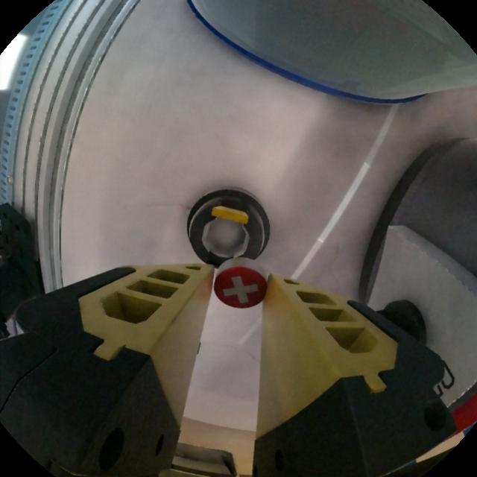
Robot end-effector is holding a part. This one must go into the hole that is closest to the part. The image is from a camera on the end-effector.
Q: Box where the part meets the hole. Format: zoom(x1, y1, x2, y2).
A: zoom(140, 160, 310, 330)
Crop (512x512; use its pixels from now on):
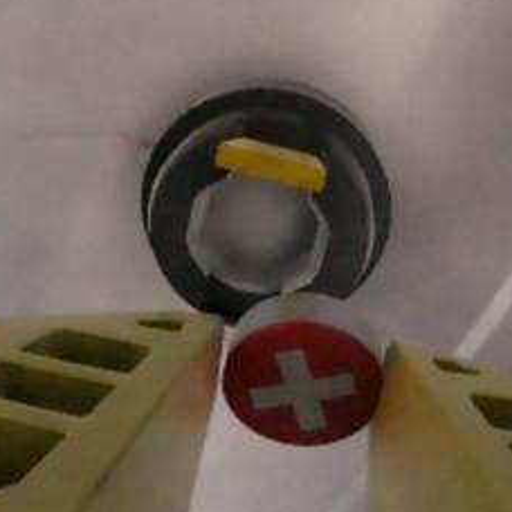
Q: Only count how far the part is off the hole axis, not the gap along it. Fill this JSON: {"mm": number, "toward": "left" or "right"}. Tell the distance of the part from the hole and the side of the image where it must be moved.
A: {"mm": 11, "toward": "left"}
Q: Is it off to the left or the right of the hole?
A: right
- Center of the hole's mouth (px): (254, 247)
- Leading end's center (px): (305, 355)
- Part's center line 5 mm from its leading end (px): (303, 377)
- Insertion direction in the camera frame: [0.06, -0.40, 0.92]
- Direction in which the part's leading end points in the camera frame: [0.07, -0.45, 0.89]
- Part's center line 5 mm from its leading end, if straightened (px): (303, 376)
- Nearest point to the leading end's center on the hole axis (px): (228, 337)
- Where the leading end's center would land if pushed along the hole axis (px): (313, 262)
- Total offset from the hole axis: 11 mm
